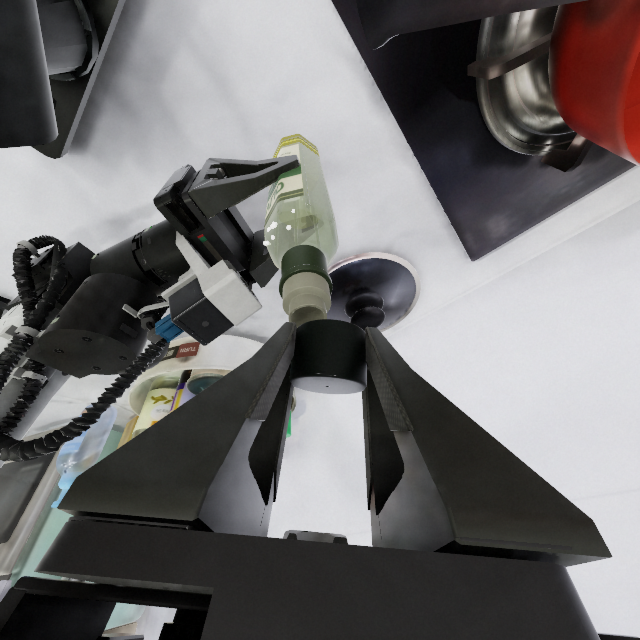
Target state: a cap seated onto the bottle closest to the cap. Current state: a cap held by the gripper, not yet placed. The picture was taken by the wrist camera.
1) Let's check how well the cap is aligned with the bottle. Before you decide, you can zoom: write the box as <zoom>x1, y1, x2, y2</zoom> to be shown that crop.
<zoom>260, 260, 410, 410</zoom>
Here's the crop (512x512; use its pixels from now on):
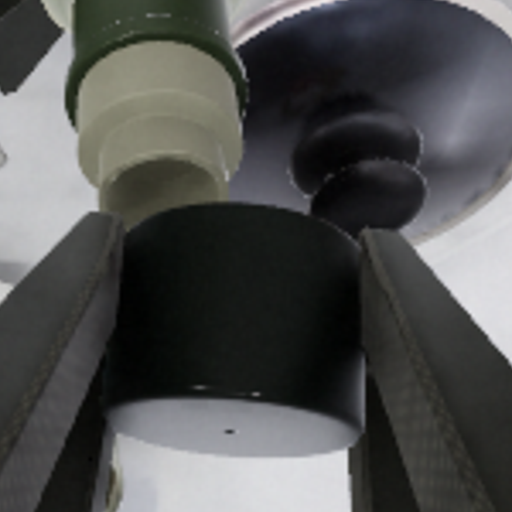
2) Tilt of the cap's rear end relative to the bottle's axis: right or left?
left
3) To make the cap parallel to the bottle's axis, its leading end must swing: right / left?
left
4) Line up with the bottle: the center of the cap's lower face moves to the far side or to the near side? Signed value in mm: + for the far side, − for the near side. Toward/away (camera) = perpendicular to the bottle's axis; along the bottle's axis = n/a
+4.6
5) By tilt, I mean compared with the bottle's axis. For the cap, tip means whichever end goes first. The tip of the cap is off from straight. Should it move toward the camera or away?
away
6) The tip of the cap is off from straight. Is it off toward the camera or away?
toward
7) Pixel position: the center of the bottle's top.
(164, 199)
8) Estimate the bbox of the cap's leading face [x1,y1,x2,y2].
[122, 200, 363, 300]
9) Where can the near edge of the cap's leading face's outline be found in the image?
(233, 200)
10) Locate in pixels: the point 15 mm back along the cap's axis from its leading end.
(233, 372)
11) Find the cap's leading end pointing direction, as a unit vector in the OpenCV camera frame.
[0.08, -0.89, 0.46]
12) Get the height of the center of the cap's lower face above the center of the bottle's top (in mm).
15.4 mm
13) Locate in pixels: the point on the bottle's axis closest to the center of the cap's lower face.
(172, 287)
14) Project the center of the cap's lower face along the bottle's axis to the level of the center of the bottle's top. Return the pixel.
(227, 169)
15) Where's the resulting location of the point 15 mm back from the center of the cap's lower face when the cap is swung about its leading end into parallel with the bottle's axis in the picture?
(257, 358)
